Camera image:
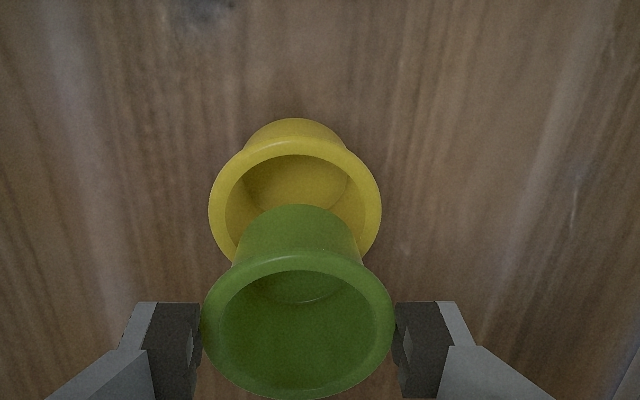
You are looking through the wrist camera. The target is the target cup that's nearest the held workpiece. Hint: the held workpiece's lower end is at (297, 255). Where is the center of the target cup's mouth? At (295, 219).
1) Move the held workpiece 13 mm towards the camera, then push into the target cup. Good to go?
Yes. It's already straight, so go ahead.
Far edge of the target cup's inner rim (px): (296, 275)
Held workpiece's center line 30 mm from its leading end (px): (298, 318)
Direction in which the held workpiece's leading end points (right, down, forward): [-0.05, -0.47, 0.88]
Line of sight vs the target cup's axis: 32 deg
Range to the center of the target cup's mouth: 14.8 cm
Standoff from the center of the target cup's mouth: 1 mm
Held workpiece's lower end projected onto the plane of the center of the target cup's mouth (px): (297, 253)
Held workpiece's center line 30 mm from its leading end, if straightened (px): (298, 321)
